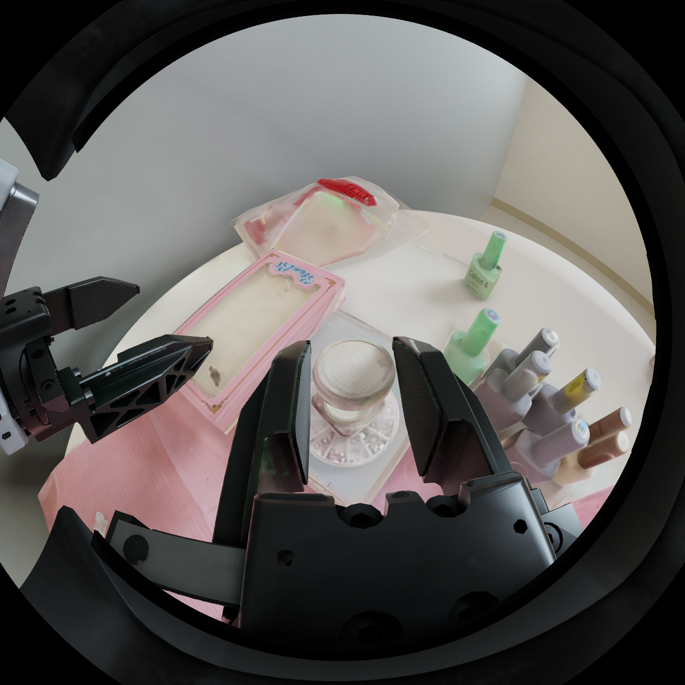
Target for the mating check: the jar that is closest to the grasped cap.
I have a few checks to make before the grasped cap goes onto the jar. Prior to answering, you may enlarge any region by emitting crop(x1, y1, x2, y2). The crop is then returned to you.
crop(280, 300, 450, 470)
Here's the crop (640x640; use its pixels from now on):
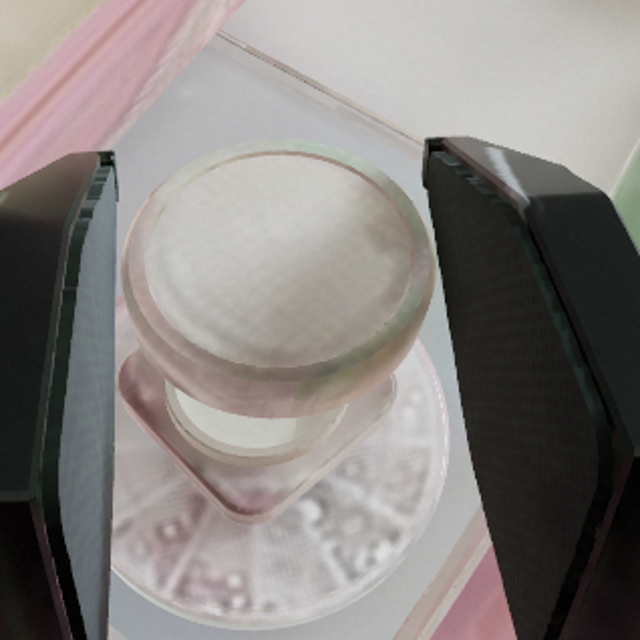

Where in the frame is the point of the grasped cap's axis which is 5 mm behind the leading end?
[280, 260]

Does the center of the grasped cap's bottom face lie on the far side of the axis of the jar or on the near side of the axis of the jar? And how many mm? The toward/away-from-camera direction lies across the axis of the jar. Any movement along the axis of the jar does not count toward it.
near side, 5.9 mm

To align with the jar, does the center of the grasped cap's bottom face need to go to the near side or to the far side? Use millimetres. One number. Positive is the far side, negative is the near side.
5.9

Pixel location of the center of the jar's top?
[258, 369]

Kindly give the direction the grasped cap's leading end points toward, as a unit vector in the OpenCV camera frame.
[-0.01, 0.63, 0.77]

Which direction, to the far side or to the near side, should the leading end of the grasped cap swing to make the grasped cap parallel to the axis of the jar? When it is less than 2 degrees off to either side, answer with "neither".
far side

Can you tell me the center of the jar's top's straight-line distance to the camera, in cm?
14.4 cm

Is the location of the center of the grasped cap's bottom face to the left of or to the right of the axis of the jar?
right

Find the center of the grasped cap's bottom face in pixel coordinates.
[278, 287]

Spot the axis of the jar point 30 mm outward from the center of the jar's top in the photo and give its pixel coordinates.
[266, 264]
